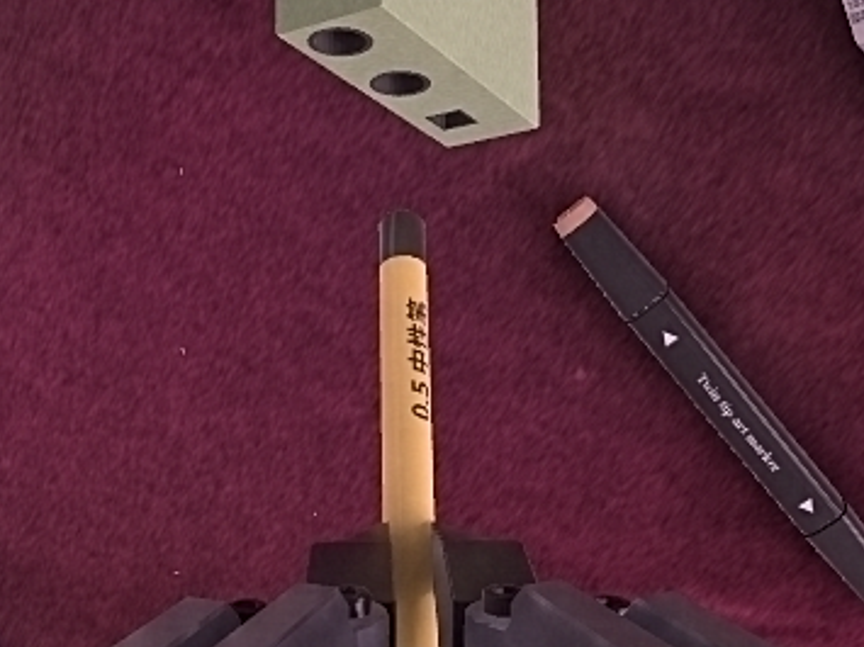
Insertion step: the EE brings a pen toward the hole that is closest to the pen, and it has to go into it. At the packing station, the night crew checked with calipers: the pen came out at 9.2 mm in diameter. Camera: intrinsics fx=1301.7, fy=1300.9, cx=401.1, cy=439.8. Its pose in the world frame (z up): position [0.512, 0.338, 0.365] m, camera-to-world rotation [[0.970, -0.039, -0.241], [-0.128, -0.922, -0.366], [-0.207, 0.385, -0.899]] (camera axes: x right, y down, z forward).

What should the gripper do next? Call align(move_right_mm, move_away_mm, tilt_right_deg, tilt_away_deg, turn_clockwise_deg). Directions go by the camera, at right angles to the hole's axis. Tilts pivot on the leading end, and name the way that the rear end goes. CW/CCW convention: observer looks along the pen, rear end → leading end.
align(-0.2, 5.6, -1, 20, 0)

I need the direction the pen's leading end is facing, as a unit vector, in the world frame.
[-0.10, 0.64, -0.76]

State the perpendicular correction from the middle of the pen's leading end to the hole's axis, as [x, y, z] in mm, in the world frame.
[-1.6, -2.8, -4.7]

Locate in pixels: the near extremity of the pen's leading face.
(401, 207)

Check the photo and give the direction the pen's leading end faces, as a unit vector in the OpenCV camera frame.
[-0.02, -0.88, 0.47]

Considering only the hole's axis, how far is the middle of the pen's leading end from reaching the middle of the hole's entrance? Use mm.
31.9 mm

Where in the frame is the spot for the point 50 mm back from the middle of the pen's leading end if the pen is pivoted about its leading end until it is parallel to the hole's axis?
(402, 465)

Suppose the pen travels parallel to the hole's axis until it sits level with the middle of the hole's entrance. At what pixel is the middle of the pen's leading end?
(401, 72)
